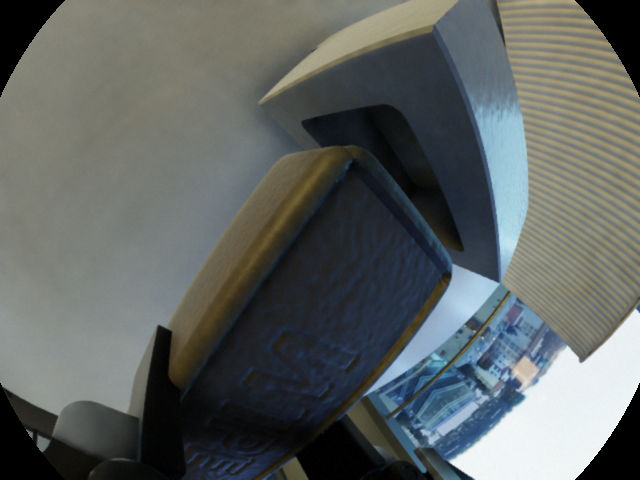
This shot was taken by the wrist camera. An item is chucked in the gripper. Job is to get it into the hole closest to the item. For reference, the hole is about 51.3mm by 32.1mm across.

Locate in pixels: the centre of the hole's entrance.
[392, 189]

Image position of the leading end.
[382, 204]

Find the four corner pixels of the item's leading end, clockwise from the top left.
[300, 149], [365, 138], [458, 264], [389, 235]

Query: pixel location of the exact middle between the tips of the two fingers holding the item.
[235, 381]

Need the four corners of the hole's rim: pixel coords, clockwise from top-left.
[297, 121], [396, 102], [465, 254], [389, 226]

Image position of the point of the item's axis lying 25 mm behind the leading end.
[324, 285]

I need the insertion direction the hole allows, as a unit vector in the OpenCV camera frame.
[0.57, -0.82, 0.09]

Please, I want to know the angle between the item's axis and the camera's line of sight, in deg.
73

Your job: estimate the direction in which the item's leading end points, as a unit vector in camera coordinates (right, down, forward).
[0.59, -0.80, 0.03]

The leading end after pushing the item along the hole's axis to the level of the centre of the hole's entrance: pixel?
[392, 189]

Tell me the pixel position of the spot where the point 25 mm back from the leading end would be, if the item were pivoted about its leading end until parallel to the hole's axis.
[327, 288]

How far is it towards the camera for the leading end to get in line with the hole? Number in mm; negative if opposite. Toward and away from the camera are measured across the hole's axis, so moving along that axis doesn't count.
0

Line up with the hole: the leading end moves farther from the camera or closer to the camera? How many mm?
0 mm

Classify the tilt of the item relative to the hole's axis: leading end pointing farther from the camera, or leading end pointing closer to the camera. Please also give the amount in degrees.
3° closer

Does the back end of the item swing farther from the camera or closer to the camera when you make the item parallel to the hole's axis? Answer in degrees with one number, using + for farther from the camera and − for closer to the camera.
-3

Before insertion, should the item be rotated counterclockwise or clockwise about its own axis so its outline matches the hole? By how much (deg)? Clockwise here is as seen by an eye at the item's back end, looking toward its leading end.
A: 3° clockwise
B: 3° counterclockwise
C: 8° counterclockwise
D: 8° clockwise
D

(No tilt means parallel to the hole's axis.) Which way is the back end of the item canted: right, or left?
It's canted left.
